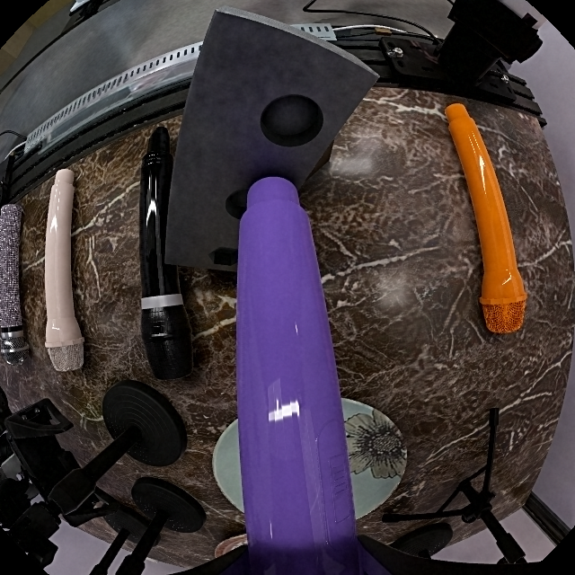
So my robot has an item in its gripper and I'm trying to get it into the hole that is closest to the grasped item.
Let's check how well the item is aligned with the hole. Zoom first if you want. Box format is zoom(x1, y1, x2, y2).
zoom(80, 110, 370, 400)
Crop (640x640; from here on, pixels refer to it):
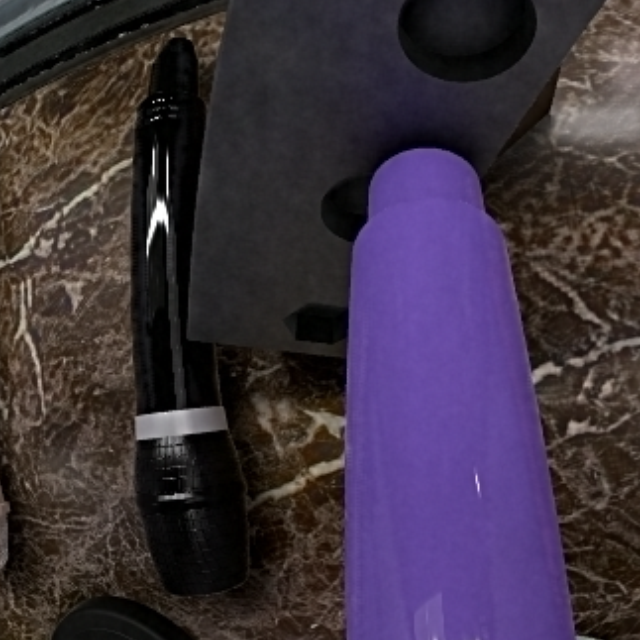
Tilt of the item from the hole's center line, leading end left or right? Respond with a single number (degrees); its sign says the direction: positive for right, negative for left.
1
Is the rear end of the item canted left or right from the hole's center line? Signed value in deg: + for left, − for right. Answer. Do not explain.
1
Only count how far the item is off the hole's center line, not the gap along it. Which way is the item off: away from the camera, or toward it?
toward
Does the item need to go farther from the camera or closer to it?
Farther from the camera, by 10.3 mm.
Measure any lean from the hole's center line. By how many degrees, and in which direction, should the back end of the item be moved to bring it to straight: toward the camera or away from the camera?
4°, away from the camera
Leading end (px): (424, 189)
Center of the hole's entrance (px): (373, 210)
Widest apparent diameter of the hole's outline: 106 px
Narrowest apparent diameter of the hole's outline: 72 px
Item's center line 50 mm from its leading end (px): (438, 376)
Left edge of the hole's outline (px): (320, 215)
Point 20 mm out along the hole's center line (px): (374, 274)
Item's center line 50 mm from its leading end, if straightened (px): (444, 385)
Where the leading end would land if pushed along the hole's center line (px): (423, 177)
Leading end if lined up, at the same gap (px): (373, 222)
